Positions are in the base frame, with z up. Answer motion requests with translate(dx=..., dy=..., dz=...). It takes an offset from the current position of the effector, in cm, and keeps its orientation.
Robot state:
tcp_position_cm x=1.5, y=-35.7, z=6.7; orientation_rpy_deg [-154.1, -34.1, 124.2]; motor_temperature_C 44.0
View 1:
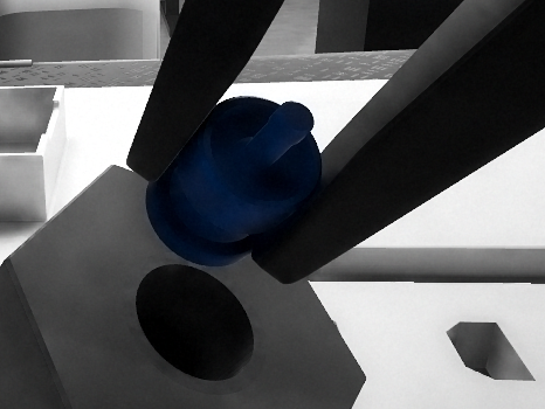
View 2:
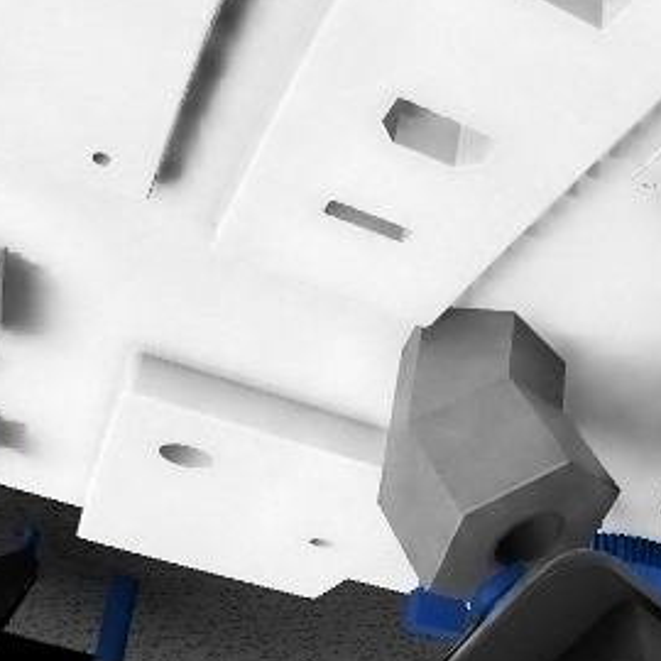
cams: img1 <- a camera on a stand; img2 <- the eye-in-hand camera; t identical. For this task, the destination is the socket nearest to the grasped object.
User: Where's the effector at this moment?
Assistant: x=1.5, y=-35.7, z=6.7
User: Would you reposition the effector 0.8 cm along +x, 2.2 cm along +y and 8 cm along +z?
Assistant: translate(dx=0.8, dy=2.2, dz=8.0)
